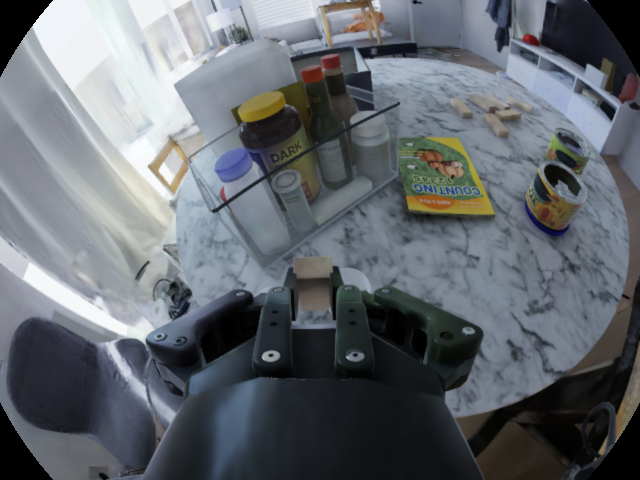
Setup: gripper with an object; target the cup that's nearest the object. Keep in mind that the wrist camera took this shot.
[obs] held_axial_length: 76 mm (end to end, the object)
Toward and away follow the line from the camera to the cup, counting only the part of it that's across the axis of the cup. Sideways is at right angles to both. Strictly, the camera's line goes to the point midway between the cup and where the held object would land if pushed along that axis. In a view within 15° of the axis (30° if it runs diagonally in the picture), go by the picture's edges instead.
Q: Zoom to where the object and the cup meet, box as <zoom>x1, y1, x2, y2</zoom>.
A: <zoom>250, 200, 440, 390</zoom>
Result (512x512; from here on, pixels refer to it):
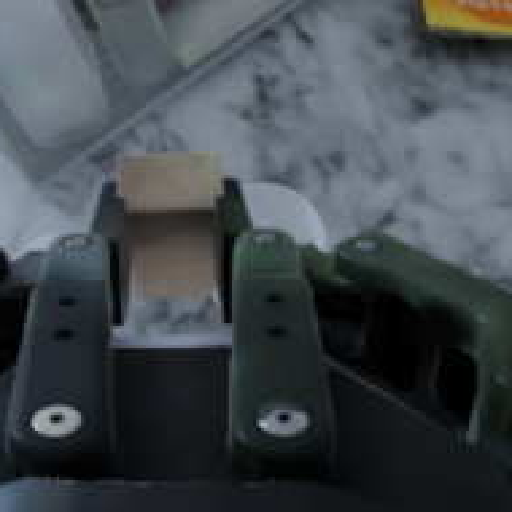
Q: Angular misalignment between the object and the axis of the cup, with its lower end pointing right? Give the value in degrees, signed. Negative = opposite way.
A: -10
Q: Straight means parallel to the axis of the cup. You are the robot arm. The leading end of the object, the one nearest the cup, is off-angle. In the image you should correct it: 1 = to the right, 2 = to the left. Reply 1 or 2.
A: 1
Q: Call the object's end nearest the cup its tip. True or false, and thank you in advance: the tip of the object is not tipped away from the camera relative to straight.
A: False
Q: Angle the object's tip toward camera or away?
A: toward
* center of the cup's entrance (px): [257, 242]
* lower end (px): [176, 277]
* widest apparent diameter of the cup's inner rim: 128 px
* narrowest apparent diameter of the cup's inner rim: 116 px
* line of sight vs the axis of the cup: 24°
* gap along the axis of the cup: 6.8 mm
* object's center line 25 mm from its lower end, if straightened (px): [157, 249]
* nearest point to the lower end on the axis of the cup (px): [254, 234]
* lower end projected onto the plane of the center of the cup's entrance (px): [180, 283]
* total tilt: 12°
